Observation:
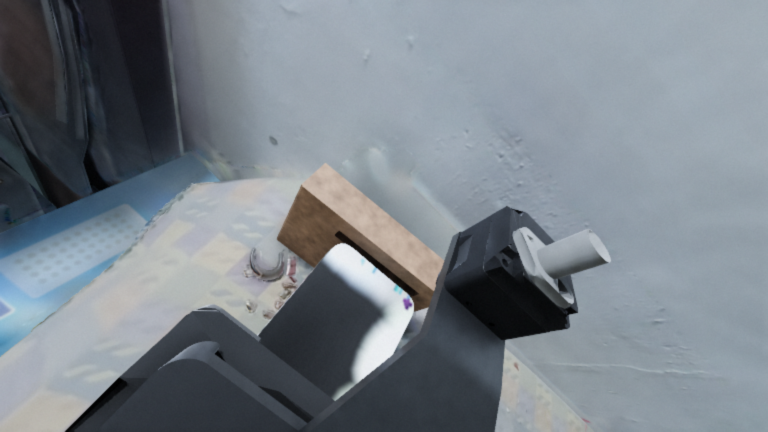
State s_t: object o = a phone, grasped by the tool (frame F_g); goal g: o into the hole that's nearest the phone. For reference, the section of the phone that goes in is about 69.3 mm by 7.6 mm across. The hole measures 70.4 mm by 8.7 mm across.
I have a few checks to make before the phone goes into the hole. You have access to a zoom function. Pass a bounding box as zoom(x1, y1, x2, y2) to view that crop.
zoom(210, 160, 460, 410)
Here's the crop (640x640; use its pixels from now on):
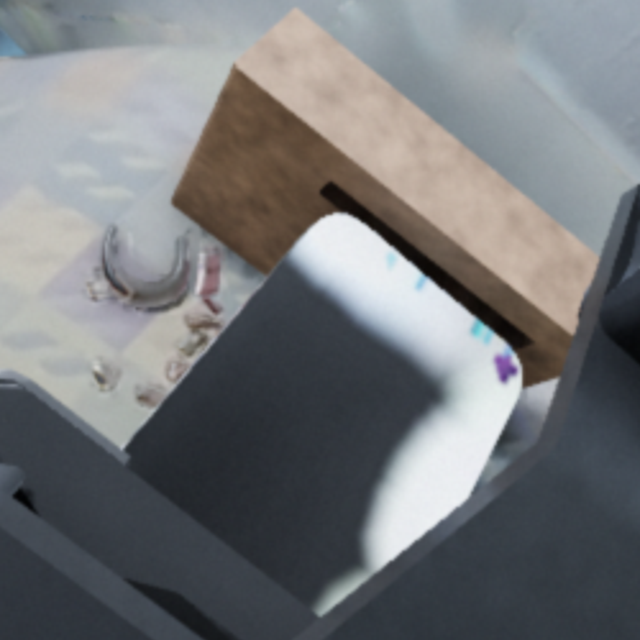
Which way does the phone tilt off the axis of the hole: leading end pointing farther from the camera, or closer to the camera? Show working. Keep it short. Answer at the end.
If it were straight, the phone would be seen about 60° from end-on
It's seen about 67° from end-on
Its rear end leans 67 - 60 = 7° farther from the camera, so its leading end points closer to the camera
Answer: closer
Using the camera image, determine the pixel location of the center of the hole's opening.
(427, 268)
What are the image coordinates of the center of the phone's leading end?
(431, 286)
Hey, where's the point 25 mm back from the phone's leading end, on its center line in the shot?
(378, 366)
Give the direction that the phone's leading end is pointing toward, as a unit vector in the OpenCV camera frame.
[0.50, -0.66, 0.55]
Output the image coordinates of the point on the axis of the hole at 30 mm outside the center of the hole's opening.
(372, 363)
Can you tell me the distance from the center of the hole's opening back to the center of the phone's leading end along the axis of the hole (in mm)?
3.2
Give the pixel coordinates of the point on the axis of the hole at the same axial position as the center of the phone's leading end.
(422, 277)
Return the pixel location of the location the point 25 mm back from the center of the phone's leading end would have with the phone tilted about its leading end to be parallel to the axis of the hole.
(386, 366)
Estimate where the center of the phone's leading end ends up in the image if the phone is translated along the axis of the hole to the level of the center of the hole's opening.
(436, 277)
